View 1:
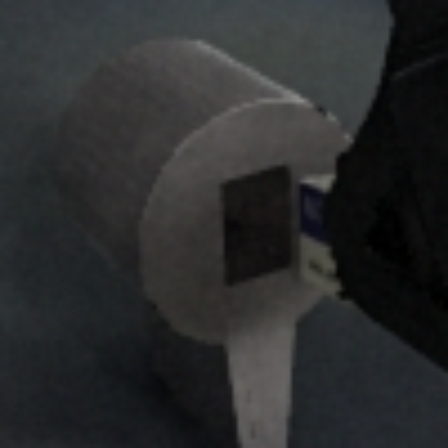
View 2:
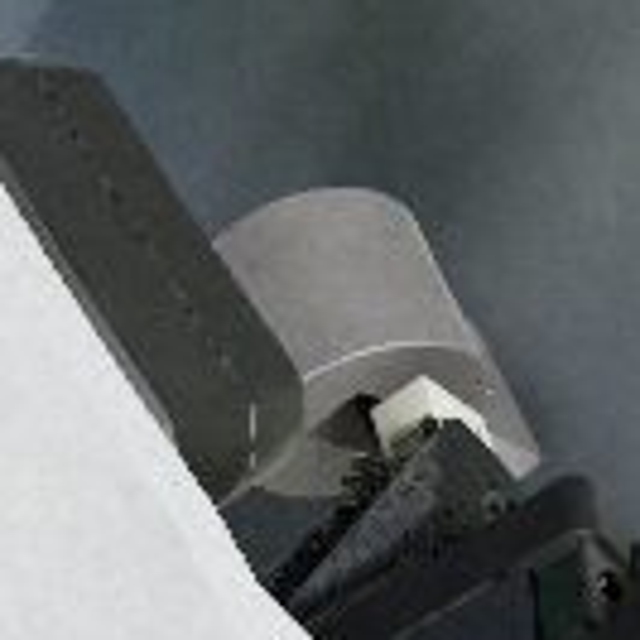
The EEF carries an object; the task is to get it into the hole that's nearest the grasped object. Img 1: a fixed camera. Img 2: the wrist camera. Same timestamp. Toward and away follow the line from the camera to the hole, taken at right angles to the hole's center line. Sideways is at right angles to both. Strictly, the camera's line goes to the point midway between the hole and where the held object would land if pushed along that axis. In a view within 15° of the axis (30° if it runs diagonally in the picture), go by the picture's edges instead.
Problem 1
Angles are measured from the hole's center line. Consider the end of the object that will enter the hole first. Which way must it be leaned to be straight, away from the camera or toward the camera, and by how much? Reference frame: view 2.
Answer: Toward the camera, 8°
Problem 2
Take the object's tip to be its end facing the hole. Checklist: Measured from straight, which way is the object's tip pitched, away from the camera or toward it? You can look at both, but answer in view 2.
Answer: The tip is pitched 8° away from the camera.
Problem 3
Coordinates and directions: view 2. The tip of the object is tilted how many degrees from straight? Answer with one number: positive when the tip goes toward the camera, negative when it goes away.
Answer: -8°
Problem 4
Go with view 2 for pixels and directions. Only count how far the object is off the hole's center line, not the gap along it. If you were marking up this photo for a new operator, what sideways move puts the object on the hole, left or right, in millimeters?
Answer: Left, 10 mm
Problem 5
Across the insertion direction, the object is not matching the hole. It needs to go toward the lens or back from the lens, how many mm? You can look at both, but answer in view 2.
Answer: Back from the lens, 4 mm.
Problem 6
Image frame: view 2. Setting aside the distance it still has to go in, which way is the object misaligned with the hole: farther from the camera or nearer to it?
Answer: Nearer
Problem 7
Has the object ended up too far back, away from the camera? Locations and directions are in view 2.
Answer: No
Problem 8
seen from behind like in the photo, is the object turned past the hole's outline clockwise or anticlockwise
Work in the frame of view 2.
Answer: clockwise
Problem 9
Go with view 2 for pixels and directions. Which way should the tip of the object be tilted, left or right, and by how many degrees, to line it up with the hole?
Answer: Left, 5 degrees
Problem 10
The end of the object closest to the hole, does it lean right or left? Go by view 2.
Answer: It leans right.
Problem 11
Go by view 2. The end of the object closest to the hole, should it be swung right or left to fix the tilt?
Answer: It should be swung left.
